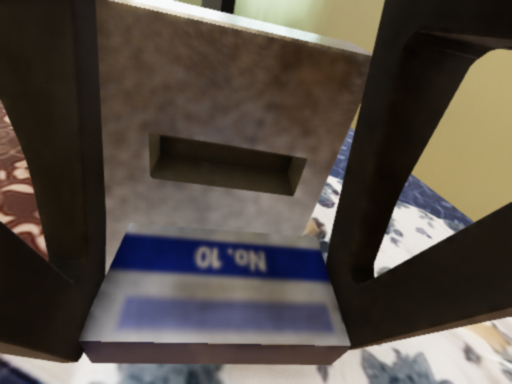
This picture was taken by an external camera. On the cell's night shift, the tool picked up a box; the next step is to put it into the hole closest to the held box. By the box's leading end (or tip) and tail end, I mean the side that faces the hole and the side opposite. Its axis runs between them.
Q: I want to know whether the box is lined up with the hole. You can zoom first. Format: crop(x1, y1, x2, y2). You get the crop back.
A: crop(10, 70, 320, 380)
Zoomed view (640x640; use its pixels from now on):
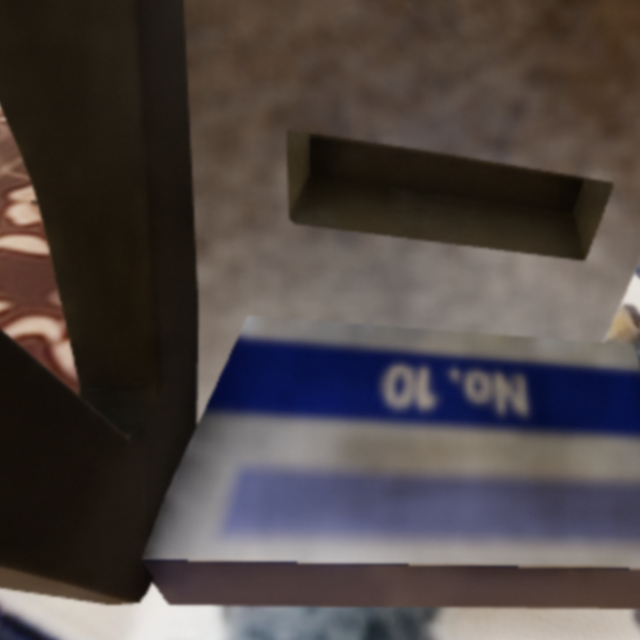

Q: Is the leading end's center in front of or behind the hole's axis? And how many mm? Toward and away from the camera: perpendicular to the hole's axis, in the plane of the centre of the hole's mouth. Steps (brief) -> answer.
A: Leading end at (445, 359), hole at (451, 201)
Gap along the axis ≈ 33.3 mm
Pushed straight in, it lands at (450, 219)
Its miss has a component of 17.2 px away from the viewer
Scale that way ≈ 4.71 px/mm
Offset = 17.2 / 4.71 = 3.7 mm
Answer: behind, 3.7 mm

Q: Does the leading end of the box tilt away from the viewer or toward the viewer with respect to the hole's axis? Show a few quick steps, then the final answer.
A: If it were straight, the box would be seen about 48° from end-on
It's seen about 53° from end-on
Its tail end leans 53 - 48 = 5° away from the viewer, so its leading end points toward the viewer
Answer: toward

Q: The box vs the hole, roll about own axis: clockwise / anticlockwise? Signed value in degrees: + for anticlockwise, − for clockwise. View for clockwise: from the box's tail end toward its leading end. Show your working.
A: Across its leading end, its midline runs from (252, 345) to (619, 371)
Matched to the hole, that would run from (252, 342) to (617, 373)
So it's rolled about 2° anticlockwise
Answer: 2

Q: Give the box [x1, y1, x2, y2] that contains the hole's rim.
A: [286, 129, 615, 261]

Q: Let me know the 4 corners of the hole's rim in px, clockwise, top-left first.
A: (286, 129), (615, 180), (586, 261), (289, 223)

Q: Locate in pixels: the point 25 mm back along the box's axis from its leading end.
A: (437, 560)

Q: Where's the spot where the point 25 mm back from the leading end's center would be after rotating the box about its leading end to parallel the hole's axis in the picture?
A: (437, 550)
